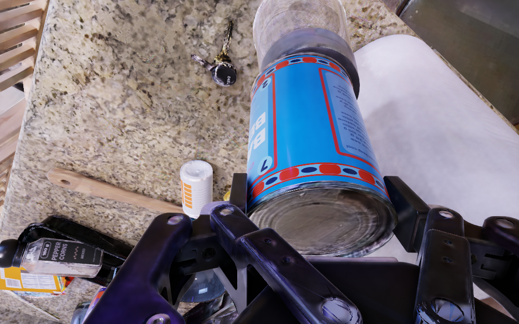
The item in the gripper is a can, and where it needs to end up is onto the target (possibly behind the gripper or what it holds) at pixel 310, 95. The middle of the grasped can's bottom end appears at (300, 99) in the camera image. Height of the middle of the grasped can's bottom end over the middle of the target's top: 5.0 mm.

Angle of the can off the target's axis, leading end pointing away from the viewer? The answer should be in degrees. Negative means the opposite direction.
-6.2
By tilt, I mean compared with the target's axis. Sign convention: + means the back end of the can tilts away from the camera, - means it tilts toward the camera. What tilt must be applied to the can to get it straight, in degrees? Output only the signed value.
-6.2
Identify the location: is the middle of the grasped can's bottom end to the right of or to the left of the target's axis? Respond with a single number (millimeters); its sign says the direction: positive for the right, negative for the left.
-7.6
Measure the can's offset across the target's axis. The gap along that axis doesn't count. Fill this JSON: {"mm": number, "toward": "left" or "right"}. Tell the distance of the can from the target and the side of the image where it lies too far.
{"mm": 7.6, "toward": "left"}
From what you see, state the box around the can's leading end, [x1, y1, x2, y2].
[250, 51, 352, 136]
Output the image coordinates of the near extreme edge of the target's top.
(303, 48)
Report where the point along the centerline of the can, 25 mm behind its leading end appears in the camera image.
(303, 120)
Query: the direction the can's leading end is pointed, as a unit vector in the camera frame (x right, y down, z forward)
[0.02, -0.73, 0.68]
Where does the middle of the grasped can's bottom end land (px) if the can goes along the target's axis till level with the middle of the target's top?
(300, 96)
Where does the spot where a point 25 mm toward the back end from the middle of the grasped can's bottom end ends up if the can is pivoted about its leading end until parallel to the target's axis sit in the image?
(303, 117)
